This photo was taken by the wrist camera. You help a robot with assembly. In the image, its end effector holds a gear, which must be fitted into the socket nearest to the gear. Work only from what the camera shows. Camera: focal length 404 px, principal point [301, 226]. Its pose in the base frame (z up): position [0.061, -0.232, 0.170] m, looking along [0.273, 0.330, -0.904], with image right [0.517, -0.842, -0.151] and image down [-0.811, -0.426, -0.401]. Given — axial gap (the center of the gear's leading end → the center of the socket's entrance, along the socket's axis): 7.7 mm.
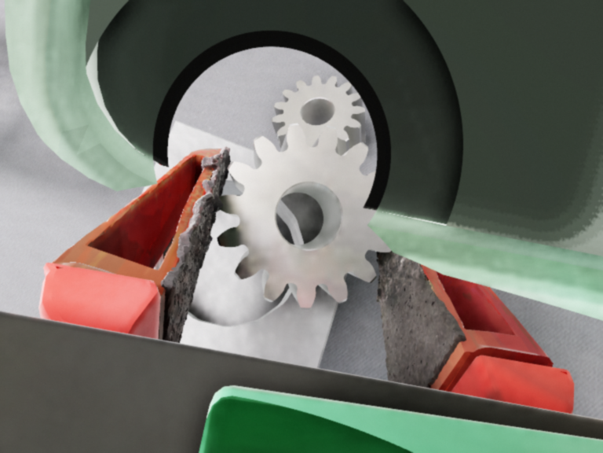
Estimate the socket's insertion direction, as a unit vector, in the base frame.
[0.00, 0.37, -0.93]
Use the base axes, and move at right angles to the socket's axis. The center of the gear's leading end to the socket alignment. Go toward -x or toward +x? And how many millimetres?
16.9 mm -x
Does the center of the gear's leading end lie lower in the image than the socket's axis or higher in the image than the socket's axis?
Higher
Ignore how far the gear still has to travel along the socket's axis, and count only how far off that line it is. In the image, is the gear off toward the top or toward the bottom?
Top
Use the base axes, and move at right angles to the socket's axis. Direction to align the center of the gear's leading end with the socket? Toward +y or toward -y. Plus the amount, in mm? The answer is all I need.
10.5 mm +y
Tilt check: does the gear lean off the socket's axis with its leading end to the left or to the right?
Right
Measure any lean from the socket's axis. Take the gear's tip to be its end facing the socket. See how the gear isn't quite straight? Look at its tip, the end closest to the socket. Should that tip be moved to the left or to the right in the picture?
Left
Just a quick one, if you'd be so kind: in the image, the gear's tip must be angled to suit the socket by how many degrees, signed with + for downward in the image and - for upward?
+12°
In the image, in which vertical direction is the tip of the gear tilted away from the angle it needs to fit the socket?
Up
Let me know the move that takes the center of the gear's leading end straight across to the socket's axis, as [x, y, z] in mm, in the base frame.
[-16.9, 10.5, 4.1]
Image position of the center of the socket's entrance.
[231, 250]
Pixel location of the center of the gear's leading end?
[297, 218]
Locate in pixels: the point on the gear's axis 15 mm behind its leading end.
[303, 217]
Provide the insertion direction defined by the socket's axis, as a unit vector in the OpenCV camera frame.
[-0.17, 0.22, 0.96]
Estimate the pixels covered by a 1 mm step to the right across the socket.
3.4
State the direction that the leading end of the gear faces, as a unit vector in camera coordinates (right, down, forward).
[-0.12, 0.00, 0.99]
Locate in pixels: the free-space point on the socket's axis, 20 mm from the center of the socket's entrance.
[231, 237]
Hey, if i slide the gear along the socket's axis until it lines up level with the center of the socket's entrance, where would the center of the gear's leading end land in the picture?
[293, 224]
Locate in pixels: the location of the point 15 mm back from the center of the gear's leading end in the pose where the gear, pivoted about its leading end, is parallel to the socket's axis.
[306, 204]
